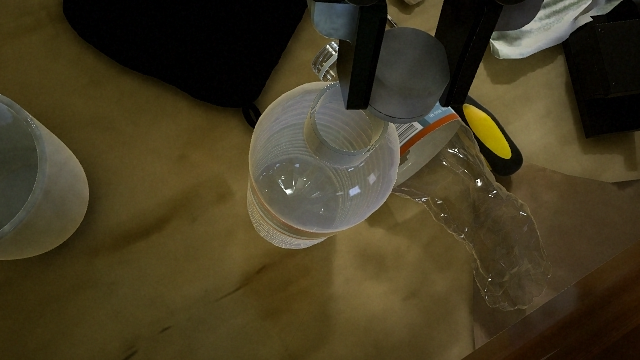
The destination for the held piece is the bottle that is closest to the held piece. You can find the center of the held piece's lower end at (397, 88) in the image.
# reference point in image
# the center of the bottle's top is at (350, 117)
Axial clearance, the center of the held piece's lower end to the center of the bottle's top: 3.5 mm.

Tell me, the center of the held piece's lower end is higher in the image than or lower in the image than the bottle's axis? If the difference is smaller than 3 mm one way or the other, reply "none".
higher
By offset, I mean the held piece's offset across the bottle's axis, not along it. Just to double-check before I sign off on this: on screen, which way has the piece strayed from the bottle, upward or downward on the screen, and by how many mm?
Upward, 9.0 mm
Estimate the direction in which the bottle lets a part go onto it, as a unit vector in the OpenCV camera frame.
[-0.15, 0.19, 0.97]
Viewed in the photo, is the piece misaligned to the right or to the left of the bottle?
Right
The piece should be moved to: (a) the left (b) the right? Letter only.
a
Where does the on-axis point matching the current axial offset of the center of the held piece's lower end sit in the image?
(352, 113)
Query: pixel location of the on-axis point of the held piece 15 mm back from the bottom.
(409, 60)
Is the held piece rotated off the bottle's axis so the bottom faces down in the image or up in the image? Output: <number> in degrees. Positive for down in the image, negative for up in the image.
11
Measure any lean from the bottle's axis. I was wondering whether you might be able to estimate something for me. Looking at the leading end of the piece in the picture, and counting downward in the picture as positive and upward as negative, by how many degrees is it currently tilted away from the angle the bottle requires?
+11°
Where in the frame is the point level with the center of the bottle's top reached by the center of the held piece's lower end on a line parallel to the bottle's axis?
(393, 92)
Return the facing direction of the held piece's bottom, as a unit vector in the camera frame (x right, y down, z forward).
[-0.10, 0.38, 0.92]
